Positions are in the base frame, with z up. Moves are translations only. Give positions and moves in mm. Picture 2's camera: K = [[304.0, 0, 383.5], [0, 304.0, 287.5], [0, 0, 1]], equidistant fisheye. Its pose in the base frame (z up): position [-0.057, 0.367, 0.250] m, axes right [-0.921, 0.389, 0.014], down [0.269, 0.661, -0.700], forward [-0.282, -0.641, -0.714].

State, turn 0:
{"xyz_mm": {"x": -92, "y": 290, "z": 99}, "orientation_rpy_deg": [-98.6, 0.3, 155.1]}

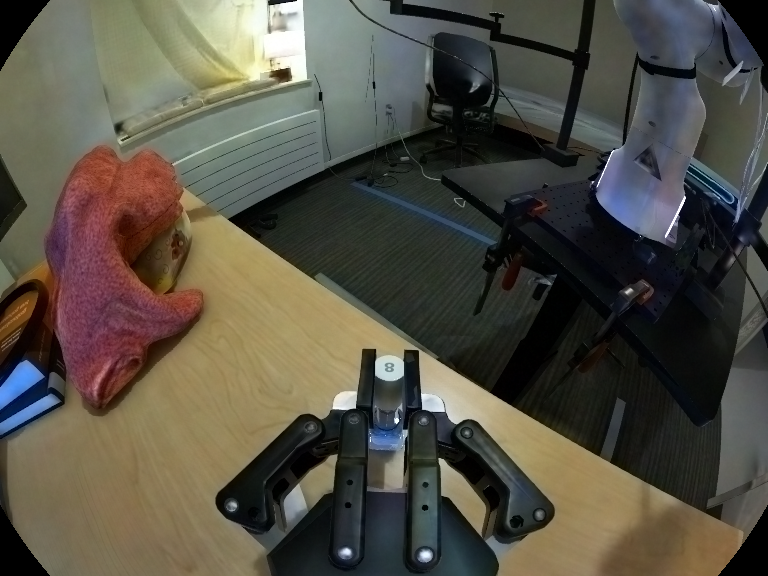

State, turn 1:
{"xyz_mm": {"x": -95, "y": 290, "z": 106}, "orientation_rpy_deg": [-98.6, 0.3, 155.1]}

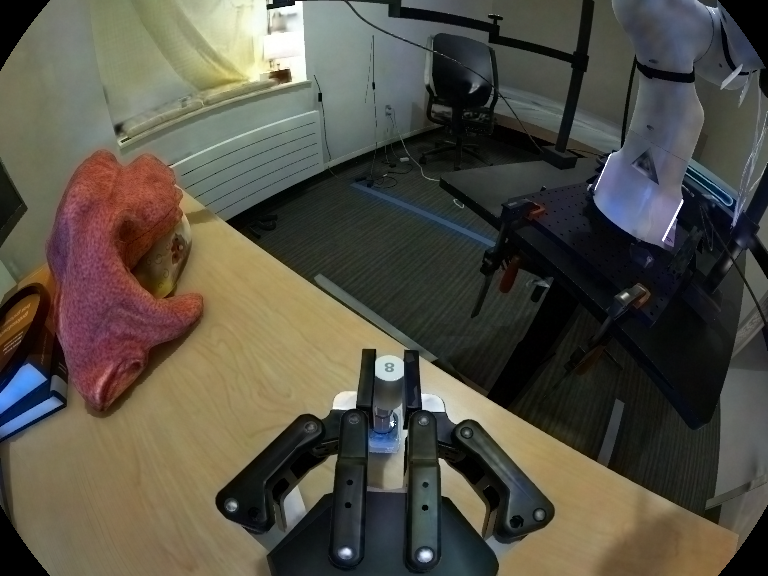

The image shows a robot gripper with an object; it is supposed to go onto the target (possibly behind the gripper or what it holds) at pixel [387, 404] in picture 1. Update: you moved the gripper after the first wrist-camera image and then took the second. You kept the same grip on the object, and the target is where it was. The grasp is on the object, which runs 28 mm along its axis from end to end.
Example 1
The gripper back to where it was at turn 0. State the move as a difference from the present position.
{"x": 3, "y": 0, "z": -7}

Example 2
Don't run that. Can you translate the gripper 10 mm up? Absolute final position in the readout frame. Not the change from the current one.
{"x": -95, "y": 290, "z": 116}

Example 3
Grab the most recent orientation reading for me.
[-98.6, 0.3, 155.1]
